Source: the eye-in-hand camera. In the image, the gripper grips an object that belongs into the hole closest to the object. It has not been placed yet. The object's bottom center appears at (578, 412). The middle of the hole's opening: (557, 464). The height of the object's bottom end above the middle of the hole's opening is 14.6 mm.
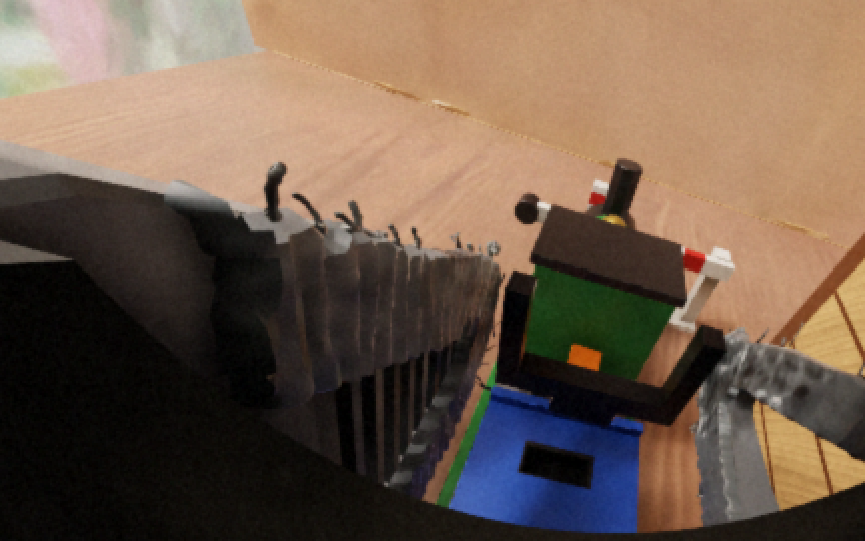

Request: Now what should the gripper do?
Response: Shift the object 11.8 mm toward the camera. Then push it straight in.

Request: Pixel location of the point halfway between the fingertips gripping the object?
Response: (611, 334)

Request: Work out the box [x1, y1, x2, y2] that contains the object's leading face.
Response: [547, 395, 608, 429]

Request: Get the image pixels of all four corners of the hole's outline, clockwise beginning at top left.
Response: (528, 443), (590, 458), (587, 485), (521, 469)

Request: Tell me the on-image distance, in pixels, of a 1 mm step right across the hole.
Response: 3.1

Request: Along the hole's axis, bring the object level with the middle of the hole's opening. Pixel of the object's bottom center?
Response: (568, 435)
